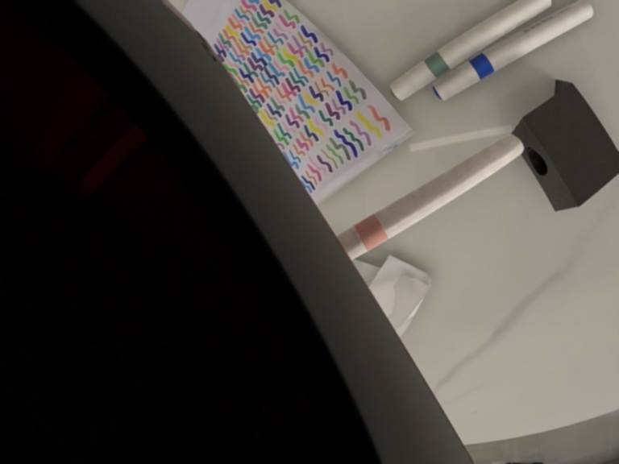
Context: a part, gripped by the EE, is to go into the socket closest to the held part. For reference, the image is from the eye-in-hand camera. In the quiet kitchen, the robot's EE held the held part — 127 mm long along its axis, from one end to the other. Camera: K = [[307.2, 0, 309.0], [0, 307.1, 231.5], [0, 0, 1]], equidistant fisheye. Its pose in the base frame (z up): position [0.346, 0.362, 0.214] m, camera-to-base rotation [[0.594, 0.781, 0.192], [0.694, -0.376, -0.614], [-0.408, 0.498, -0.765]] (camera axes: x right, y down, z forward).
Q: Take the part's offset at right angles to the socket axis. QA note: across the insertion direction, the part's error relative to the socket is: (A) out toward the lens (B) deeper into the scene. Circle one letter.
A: A

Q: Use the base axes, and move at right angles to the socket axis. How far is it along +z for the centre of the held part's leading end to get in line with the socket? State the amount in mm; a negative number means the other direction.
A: -7

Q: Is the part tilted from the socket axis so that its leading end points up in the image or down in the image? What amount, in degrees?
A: 1° down

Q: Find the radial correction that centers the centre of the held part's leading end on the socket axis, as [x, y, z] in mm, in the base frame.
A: [18.7, -2.7, -7.5]

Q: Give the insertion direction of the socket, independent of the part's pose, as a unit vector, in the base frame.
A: [0.00, 0.94, -0.34]

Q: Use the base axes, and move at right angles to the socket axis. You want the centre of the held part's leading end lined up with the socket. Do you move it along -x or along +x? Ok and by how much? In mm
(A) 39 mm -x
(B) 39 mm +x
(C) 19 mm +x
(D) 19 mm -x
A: C

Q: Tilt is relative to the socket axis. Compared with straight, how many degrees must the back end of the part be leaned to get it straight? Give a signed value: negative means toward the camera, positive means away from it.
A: +10°

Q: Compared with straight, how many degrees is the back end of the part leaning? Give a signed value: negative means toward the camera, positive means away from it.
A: -10°

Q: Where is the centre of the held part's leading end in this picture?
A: (516, 143)

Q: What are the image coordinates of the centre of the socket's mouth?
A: (537, 162)

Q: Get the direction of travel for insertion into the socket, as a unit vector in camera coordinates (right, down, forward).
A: [0.79, -0.52, -0.32]

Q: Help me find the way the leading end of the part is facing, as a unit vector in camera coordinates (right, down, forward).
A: [0.85, -0.50, -0.16]

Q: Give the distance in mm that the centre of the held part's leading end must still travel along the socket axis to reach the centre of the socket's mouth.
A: 11 mm

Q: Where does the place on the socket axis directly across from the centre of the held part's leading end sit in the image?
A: (523, 171)

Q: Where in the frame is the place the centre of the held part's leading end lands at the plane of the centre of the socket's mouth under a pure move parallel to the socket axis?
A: (531, 133)

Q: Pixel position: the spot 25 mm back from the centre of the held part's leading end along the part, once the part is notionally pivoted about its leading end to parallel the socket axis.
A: (480, 168)
